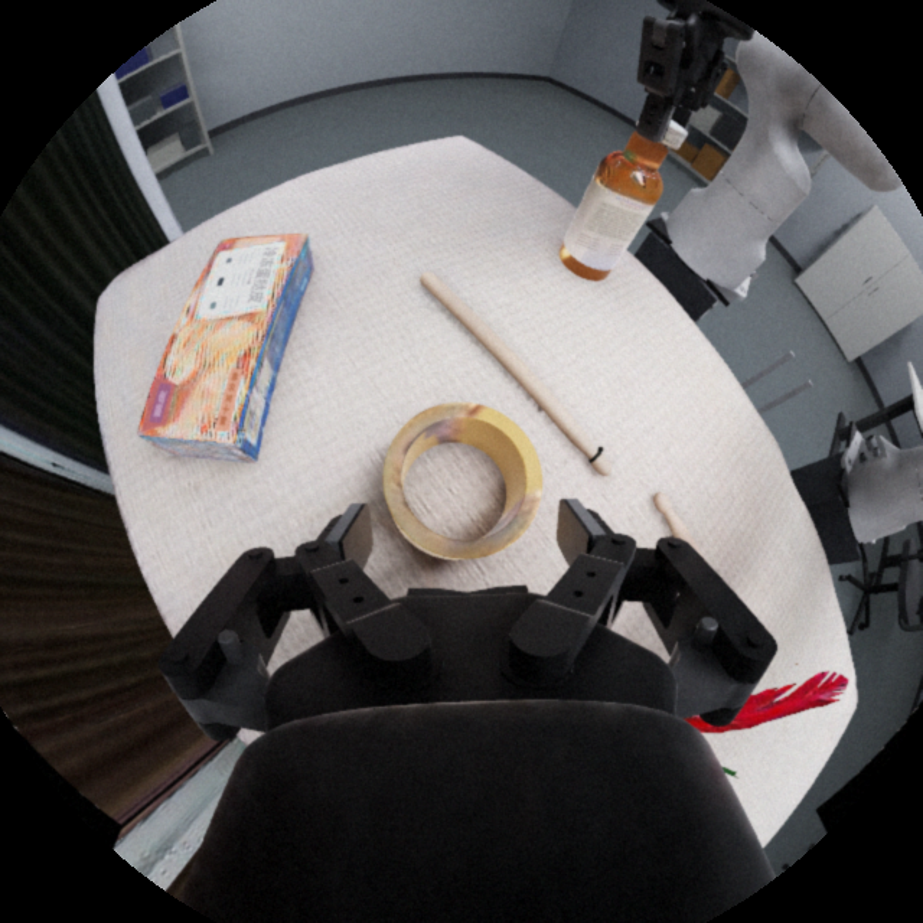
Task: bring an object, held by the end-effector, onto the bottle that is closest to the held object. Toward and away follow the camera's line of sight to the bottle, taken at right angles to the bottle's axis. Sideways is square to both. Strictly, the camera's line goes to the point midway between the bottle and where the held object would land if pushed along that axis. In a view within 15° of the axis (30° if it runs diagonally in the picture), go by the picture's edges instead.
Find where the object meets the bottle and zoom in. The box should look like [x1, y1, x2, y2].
[580, 60, 730, 210]
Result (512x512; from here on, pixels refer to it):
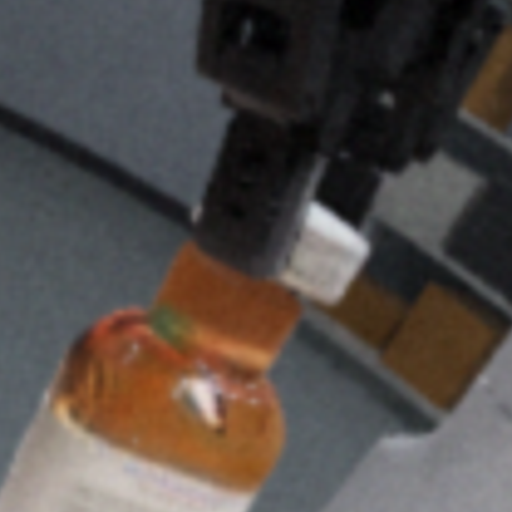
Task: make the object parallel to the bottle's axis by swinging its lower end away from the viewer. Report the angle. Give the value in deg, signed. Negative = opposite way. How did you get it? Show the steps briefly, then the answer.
If it were straight, the object would be seen about 78° from end-on
It's seen about 78° from end-on
Its back end leans 78 - 78 = 0°
Final answer: 0
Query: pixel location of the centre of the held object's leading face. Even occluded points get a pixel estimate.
(265, 257)
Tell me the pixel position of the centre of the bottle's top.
(243, 276)
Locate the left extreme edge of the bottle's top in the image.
(182, 242)
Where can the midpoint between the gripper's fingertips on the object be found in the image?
(276, 248)
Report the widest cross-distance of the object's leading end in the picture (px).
169 px
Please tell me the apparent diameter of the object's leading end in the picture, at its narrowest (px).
29 px
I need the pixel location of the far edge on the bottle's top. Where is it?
(250, 265)
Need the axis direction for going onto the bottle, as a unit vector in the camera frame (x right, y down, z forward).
[-0.13, 0.28, 0.95]
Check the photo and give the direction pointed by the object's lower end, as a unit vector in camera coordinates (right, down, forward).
[-0.17, 0.26, 0.95]
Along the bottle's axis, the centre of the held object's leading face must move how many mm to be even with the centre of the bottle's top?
8.5 mm
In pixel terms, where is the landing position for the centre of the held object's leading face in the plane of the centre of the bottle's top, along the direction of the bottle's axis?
(251, 282)
